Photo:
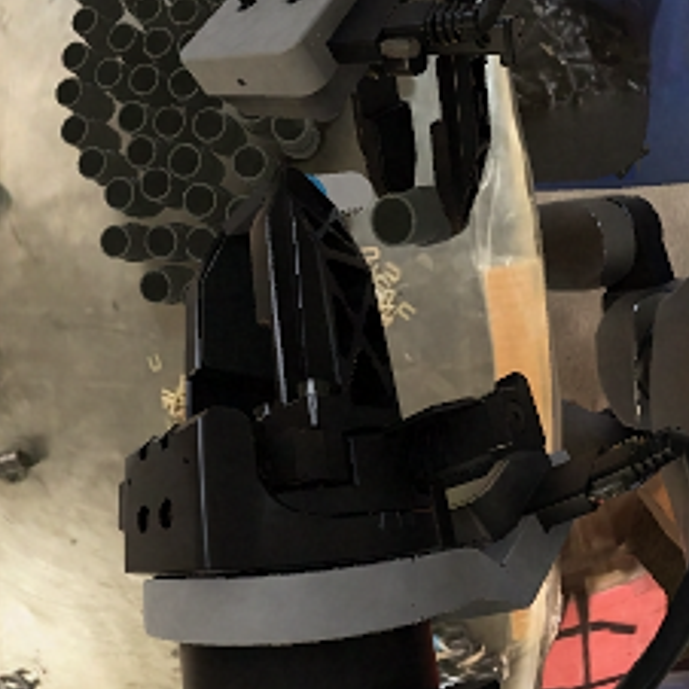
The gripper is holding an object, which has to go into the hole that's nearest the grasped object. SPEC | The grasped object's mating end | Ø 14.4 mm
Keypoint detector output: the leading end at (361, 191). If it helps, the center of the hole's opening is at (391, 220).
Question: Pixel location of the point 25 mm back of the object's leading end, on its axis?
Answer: (318, 197)

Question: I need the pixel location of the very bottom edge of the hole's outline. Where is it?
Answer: (394, 244)

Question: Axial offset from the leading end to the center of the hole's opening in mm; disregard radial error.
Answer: 18.7 mm

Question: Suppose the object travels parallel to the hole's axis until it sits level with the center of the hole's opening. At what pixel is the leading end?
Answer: (389, 189)

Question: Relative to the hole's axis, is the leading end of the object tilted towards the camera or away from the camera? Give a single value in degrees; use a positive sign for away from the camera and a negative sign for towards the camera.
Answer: 1.6

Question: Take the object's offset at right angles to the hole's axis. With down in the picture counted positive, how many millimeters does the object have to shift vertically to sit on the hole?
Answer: 12.3 mm

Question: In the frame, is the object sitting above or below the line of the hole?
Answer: Above
